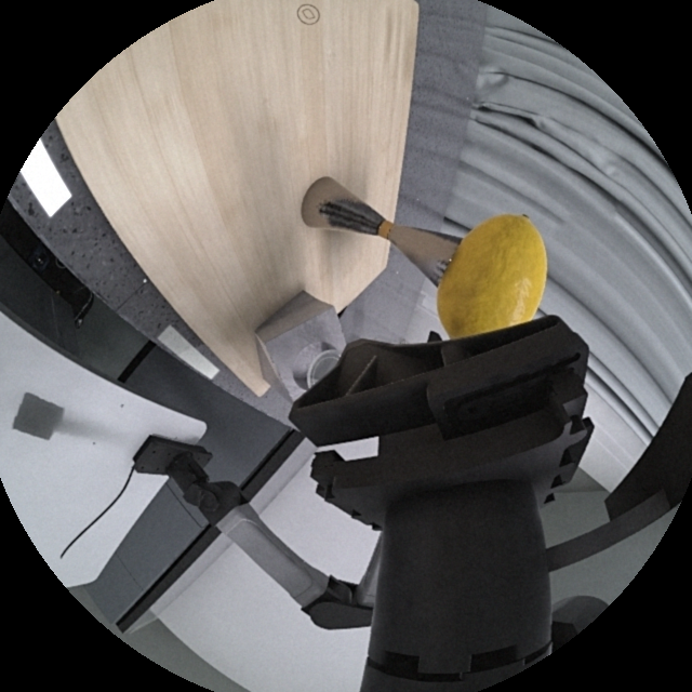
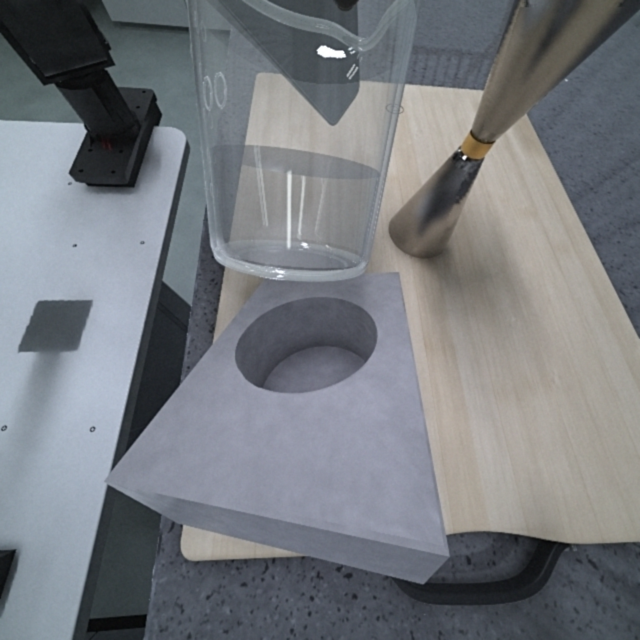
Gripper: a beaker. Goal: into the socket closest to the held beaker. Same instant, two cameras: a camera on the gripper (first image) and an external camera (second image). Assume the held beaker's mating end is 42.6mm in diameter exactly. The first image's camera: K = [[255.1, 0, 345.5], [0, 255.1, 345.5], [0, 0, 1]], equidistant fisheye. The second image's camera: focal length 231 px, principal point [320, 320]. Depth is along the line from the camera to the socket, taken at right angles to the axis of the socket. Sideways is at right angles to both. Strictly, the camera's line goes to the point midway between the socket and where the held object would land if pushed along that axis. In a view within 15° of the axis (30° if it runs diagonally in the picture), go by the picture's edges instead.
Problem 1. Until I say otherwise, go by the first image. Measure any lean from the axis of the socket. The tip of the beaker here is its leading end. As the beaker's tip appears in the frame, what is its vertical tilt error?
Tip tilted down
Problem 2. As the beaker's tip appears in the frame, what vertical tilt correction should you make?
Tip tilted up
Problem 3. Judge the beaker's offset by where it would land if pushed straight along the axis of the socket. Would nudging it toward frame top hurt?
Yes
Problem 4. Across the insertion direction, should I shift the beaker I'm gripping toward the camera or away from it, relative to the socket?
I should shift it away from the camera.
